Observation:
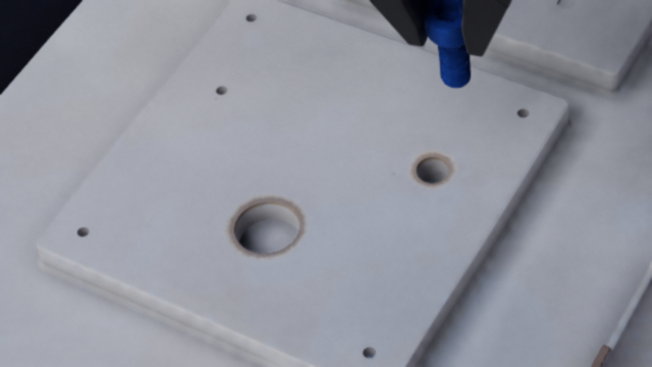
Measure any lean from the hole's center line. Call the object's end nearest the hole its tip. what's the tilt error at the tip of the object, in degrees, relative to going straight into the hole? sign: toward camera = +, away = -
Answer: -6°
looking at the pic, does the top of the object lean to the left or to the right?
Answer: left
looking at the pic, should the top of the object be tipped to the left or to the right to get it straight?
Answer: right
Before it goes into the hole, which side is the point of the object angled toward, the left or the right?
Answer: It's angled toward the right.
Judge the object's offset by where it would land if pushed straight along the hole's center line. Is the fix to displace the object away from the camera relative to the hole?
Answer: No
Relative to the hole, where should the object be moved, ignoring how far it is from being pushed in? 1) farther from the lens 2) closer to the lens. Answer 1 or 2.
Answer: 2
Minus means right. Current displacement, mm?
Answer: -7.3 mm
